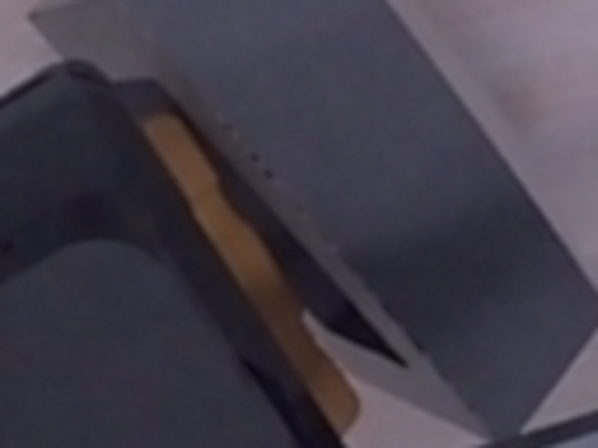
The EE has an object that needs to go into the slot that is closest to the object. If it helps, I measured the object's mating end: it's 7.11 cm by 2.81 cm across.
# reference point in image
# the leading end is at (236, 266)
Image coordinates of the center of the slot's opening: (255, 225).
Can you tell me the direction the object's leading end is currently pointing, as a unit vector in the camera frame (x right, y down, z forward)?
[0.68, -0.55, 0.48]

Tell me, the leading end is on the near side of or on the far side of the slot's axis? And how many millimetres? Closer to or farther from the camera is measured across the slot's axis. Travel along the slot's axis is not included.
Hard to tell from this view: probably between 6.0 mm to the near side and 7.0 mm to the far side. A closer look or another angle would help.

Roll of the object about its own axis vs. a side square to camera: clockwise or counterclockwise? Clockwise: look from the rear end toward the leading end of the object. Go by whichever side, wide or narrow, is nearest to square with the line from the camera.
clockwise

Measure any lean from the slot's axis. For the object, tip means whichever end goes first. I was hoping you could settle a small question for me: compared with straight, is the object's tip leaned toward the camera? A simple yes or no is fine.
No

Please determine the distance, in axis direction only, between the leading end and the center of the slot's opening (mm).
8.8

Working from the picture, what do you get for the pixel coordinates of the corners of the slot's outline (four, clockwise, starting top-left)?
(96, 78), (157, 78), (414, 372), (327, 334)

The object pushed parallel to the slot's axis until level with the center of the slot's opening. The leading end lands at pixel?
(267, 233)

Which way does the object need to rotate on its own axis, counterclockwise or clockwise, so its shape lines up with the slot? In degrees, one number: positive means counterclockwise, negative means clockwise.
0

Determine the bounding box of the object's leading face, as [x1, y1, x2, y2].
[101, 105, 370, 406]
